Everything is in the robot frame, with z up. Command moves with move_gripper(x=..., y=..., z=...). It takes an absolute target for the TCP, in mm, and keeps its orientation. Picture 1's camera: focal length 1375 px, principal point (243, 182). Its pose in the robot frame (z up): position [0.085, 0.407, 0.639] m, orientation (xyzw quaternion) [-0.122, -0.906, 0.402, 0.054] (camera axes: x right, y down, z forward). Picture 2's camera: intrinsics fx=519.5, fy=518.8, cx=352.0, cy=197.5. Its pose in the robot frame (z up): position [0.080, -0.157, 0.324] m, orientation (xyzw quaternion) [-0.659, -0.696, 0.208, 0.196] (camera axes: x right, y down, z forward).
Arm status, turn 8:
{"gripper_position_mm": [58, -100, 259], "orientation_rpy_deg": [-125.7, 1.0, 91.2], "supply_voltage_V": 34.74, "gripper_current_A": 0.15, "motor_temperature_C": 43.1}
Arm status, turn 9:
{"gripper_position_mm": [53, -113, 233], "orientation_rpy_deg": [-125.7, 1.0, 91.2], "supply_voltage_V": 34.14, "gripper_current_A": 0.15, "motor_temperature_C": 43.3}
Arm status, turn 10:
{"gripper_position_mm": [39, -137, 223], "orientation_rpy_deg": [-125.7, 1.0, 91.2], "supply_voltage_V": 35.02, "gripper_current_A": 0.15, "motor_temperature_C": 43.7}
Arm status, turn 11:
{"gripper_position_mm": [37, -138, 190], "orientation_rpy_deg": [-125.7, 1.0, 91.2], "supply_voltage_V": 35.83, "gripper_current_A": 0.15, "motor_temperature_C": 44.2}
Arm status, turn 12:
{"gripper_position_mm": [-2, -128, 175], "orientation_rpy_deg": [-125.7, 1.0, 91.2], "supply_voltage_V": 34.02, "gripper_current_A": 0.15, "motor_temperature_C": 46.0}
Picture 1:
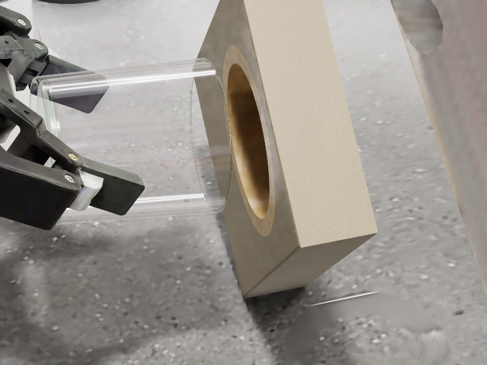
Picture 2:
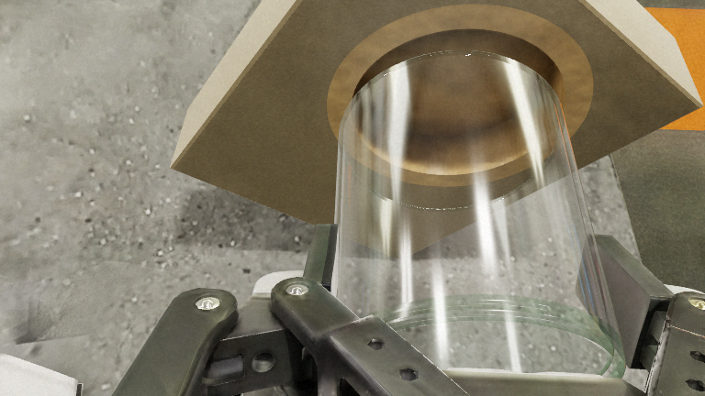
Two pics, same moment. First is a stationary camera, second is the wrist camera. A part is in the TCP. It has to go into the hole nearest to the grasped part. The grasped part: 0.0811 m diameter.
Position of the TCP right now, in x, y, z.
[-2, -128, 175]

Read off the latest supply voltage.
34.02 V

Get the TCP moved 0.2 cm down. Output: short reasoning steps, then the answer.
Now at [-2, -128, 175]
Move by [0, 0, -2]
x: -2 + 0 = -2
y: -128 + 0 = -128
z: 175 - 2 = 173
So: move_gripper(x=-2, y=-128, z=173)
